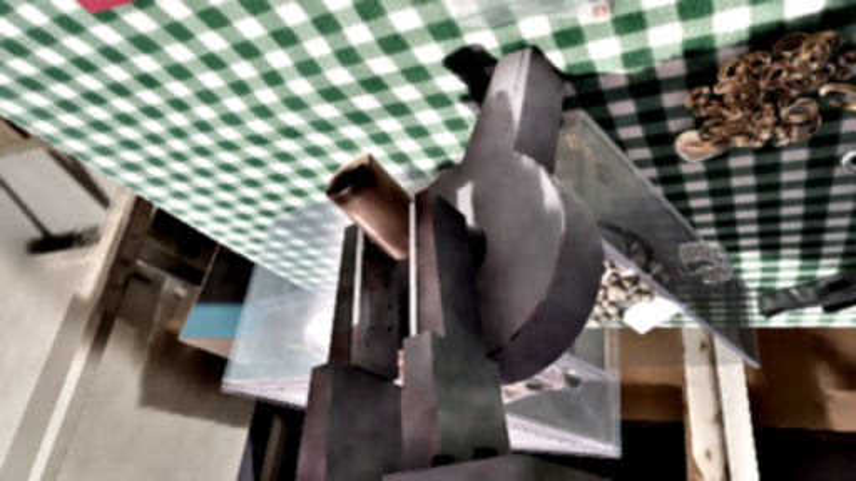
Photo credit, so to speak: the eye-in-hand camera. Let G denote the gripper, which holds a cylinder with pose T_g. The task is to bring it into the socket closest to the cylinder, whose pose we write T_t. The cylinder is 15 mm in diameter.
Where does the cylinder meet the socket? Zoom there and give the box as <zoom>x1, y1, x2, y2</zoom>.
<zoom>220, 80, 480, 340</zoom>
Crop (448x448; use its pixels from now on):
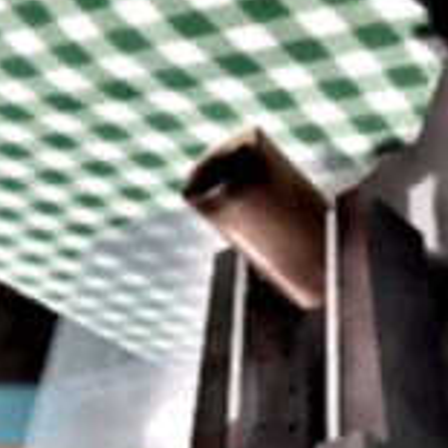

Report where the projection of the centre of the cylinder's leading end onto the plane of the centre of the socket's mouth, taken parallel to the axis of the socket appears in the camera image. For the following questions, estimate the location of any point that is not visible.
[382, 301]

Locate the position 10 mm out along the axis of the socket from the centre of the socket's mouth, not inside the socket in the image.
[371, 274]

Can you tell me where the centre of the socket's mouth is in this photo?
[414, 298]

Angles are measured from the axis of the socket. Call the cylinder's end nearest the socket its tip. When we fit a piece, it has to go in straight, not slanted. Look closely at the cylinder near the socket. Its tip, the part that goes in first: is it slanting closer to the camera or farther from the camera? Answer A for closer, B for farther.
A

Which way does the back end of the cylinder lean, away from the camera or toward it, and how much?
Away from the camera, 7 degrees.

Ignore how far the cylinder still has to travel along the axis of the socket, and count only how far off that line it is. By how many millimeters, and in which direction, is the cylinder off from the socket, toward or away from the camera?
6 mm away from the camera

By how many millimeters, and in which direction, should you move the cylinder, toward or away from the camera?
6 mm toward the camera

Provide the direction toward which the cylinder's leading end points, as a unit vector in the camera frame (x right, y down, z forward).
[0.60, 0.62, 0.51]

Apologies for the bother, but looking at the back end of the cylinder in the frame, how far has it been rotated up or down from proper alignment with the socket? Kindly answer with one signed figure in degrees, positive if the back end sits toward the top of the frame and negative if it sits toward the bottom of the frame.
+14°

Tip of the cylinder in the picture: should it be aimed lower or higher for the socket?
higher

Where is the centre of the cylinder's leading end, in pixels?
[331, 273]

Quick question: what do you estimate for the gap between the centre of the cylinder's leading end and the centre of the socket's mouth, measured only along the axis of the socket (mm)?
12 mm

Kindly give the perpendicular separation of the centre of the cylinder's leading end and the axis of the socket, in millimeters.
7 mm
